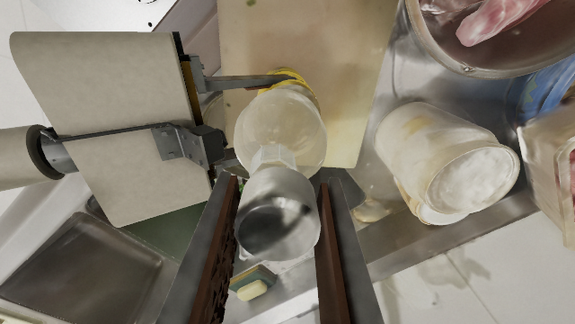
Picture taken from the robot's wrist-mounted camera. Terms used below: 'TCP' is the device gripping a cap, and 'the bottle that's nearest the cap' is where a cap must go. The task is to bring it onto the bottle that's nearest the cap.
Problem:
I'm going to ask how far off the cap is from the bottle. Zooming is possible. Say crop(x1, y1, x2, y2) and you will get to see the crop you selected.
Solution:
crop(190, 100, 350, 260)
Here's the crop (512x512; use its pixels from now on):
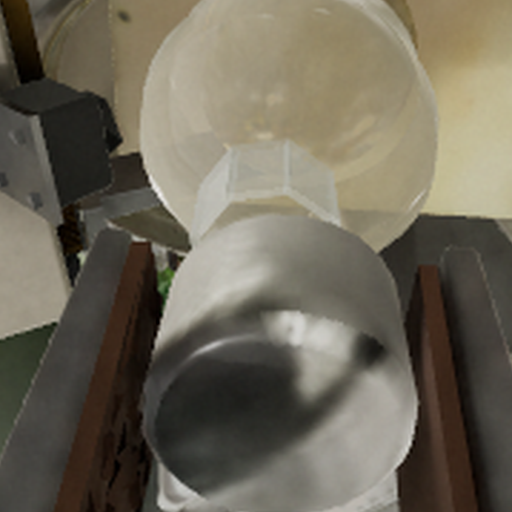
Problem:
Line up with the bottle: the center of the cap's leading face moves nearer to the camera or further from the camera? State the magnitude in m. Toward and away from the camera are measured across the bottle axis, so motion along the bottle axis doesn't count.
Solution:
0.0034 m further
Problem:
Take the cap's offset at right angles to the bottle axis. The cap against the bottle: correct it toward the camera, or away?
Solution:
away
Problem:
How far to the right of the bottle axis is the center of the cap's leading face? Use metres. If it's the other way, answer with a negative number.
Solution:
+0.0025
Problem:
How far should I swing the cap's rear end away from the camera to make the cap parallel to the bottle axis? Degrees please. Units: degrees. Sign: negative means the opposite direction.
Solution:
+0.5
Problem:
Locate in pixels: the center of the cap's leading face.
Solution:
[284, 313]
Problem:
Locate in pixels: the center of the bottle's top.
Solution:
[267, 254]
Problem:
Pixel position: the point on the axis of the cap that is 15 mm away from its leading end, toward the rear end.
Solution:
[280, 400]
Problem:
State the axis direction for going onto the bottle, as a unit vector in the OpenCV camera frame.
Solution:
[-0.03, -0.50, 0.86]
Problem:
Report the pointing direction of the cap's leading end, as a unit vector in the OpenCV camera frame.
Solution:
[-0.01, -0.50, 0.87]
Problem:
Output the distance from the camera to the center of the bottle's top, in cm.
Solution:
10.7 cm
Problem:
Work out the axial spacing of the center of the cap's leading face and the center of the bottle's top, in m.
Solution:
0.0180
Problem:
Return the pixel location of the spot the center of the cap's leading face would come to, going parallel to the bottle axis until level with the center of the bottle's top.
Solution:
[284, 236]
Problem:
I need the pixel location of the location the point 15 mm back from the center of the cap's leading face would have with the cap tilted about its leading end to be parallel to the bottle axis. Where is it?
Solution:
[283, 401]
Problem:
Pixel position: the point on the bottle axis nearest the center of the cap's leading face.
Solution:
[264, 333]
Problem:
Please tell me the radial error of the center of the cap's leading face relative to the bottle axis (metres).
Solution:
0.0042
